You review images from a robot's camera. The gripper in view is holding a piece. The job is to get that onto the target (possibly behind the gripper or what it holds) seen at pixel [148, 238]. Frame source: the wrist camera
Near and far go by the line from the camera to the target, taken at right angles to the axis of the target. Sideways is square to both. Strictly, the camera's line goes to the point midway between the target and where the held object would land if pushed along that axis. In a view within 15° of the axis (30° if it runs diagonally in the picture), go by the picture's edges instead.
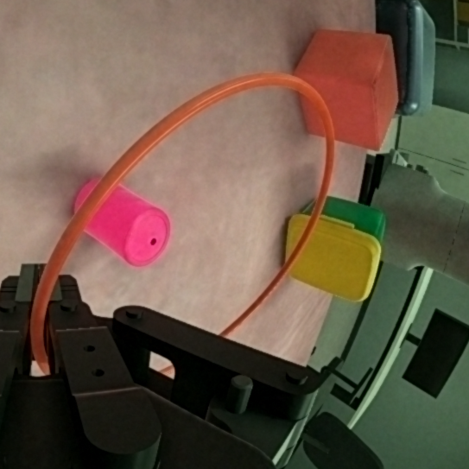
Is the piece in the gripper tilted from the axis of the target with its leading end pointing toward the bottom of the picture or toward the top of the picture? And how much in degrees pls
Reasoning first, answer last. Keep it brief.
Leading end at [211, 263]
10 mm back along its center line: [228, 280]
If it were straight, that would be at [231, 274]
The difference has a component of 6.7 px toward the bottom of the picture
At about 2.81 px/mm, that's 6.7 / 2.81 = 2.4 mm
Its back end leans asin(2.4 / 10) = 14° that way, so its leading end points toward the top of the picture
So: up, 14°
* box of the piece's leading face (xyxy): [29, 71, 329, 388]
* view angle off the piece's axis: 64°
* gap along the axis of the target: 35.9 mm
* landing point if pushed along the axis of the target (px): [150, 230]
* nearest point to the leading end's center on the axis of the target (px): [208, 272]
